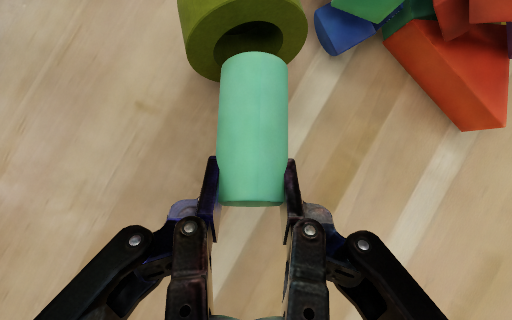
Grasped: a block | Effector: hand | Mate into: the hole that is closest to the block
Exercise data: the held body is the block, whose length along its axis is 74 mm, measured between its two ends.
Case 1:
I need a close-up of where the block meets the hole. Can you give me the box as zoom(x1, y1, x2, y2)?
zoom(160, 0, 450, 290)
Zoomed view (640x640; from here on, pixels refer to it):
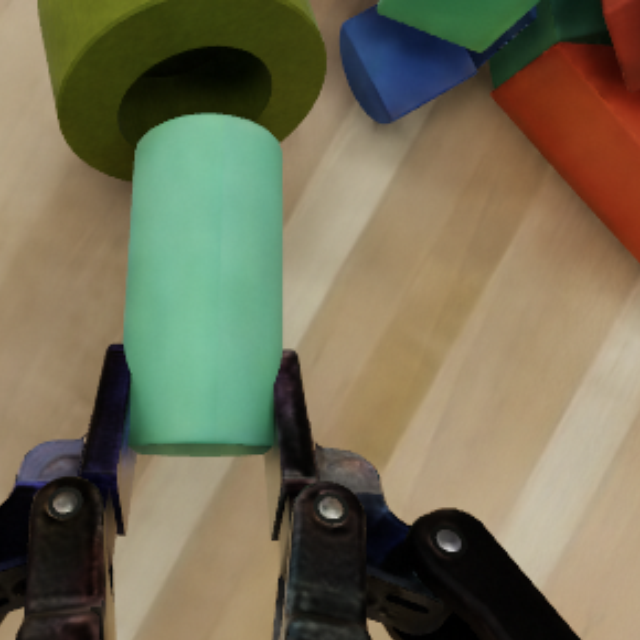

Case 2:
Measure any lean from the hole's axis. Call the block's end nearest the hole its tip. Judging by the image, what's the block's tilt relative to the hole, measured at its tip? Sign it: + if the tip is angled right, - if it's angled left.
14.5°

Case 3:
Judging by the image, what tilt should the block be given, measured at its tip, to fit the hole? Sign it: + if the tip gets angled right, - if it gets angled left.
-14.5°

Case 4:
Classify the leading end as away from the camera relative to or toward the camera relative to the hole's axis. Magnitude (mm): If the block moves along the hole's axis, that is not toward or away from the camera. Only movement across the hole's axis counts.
3.0 mm away
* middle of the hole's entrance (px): (195, 108)
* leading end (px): (208, 156)
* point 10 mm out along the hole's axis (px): (204, 141)
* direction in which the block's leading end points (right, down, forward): [0.02, -0.97, 0.24]
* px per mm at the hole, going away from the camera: 2.6
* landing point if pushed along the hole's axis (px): (197, 115)
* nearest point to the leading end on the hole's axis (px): (206, 149)
